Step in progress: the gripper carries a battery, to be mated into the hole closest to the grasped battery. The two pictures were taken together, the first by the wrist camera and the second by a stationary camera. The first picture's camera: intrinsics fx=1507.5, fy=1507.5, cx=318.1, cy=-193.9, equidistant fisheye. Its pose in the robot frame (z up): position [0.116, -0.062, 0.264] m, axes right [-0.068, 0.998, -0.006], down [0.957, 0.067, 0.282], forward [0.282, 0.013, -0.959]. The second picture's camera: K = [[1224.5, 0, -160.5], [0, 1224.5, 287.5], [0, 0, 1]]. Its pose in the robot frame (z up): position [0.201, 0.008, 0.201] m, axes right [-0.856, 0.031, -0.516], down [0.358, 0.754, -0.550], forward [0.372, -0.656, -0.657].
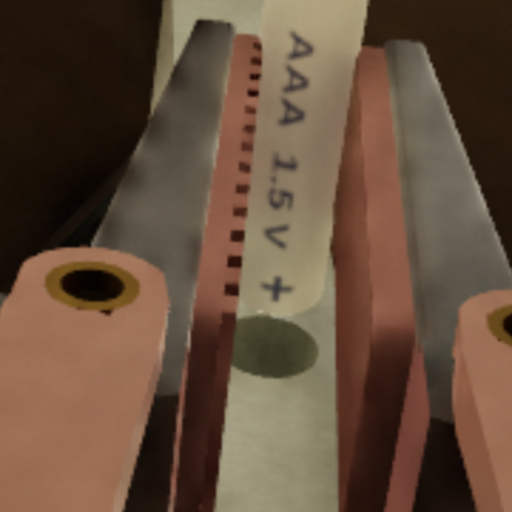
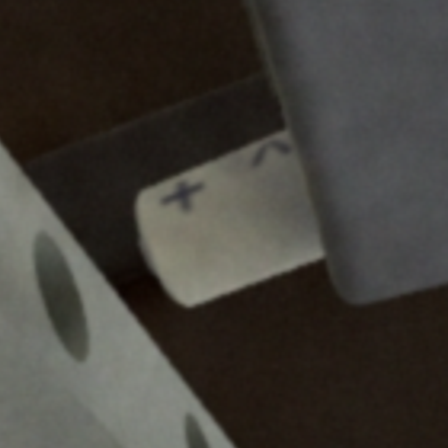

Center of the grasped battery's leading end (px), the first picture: (275, 296)
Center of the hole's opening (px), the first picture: (267, 346)
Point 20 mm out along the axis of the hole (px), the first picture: (290, 204)
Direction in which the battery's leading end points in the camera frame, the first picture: [-0.12, 0.93, 0.35]
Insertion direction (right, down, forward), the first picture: [-0.14, 0.95, 0.28]
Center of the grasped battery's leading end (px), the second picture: (148, 255)
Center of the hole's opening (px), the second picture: (62, 296)
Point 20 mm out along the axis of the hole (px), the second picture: (293, 222)
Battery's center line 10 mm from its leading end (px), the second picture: (264, 209)
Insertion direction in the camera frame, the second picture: [-0.86, 0.30, 0.42]
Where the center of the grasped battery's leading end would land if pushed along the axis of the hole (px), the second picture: (55, 285)
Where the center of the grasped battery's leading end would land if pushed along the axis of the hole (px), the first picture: (265, 353)

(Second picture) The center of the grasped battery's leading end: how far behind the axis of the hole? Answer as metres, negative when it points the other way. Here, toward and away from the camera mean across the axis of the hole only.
-0.001

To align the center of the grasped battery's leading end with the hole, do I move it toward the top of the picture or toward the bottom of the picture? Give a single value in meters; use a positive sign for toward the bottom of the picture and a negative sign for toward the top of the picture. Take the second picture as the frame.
0.001

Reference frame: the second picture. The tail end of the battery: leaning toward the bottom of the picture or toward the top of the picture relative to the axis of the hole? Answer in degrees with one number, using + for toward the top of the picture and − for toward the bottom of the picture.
4

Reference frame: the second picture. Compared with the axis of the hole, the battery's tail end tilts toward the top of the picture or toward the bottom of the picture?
Up

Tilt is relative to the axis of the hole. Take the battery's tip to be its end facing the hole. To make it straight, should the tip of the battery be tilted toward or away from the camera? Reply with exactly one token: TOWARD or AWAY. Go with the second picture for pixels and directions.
TOWARD

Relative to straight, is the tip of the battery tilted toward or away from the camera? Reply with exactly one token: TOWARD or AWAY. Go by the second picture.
AWAY
